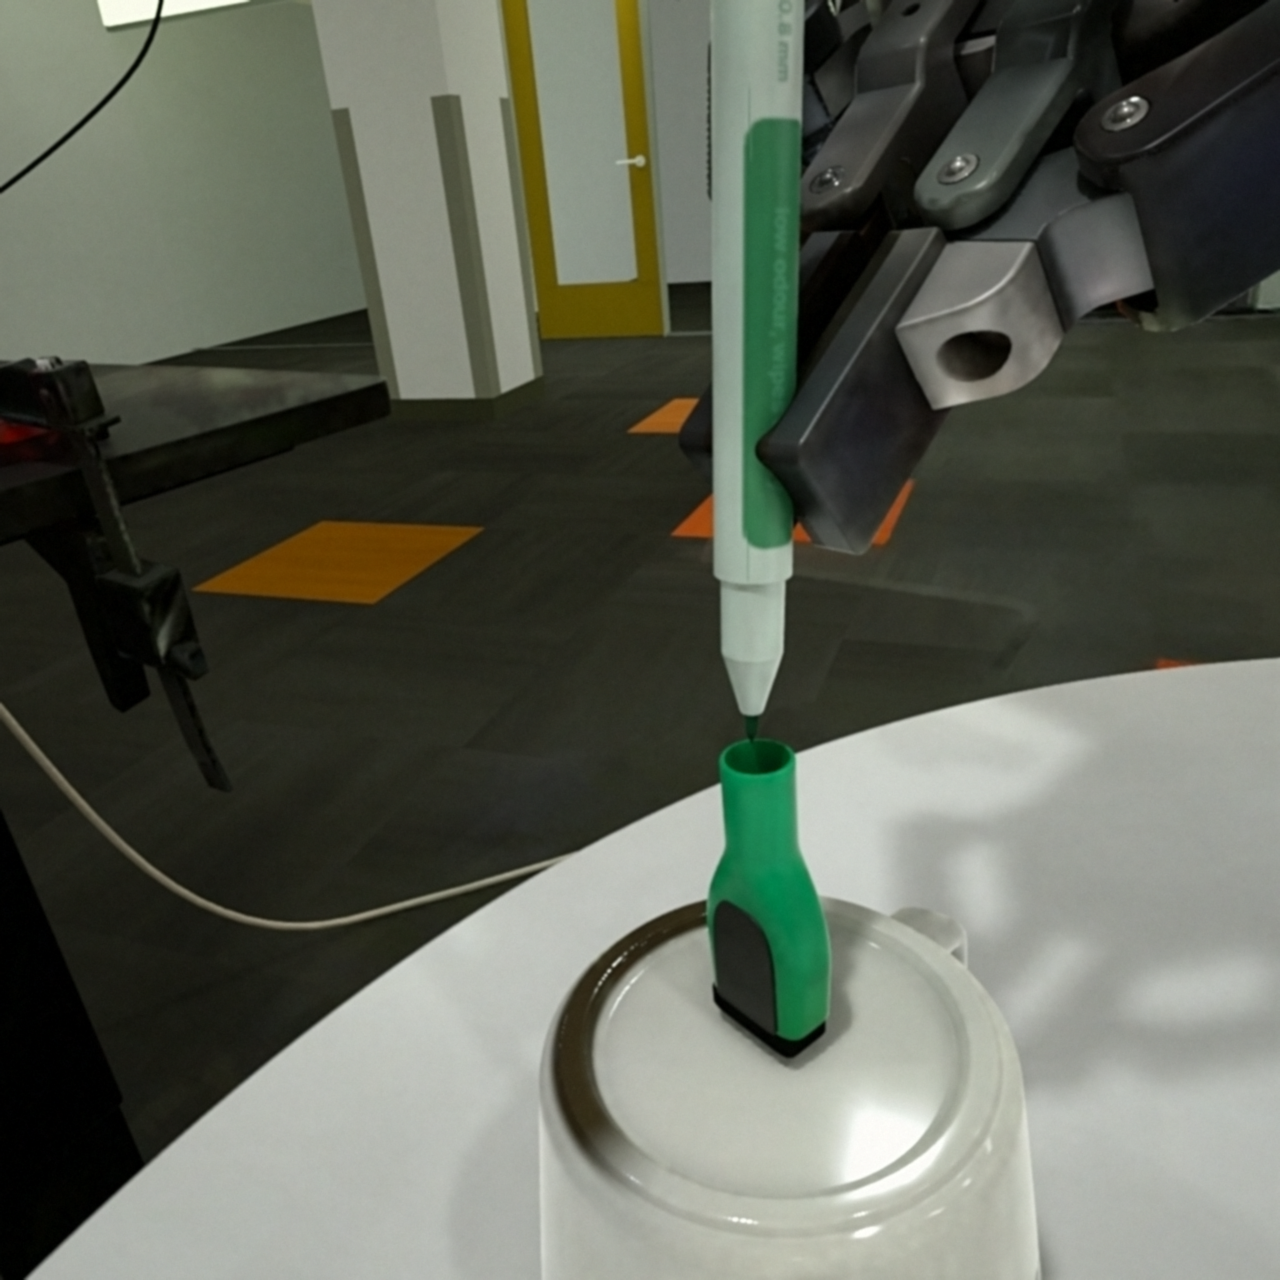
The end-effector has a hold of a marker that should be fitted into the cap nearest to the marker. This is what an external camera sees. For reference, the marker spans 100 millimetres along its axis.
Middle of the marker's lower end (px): [751, 743]
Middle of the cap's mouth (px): [757, 757]
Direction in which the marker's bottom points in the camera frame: [0.03, 0.94, 0.34]
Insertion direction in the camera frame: [0.09, 0.91, 0.41]
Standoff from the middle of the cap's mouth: 2 mm
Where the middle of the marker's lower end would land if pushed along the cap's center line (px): [751, 755]
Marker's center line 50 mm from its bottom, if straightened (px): [731, 386]
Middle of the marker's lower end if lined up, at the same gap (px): [756, 745]
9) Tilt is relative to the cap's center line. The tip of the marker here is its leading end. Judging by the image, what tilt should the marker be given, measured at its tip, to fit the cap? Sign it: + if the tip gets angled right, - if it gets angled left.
3.2°
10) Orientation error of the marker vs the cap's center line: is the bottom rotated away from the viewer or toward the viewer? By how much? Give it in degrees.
Toward, 4.4°
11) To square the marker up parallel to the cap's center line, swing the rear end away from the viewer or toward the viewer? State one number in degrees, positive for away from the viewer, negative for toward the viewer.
-4.4
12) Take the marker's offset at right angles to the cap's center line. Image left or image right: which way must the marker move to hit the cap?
Image right
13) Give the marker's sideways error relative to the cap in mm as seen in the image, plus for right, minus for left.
-1 mm
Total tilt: 5.4°
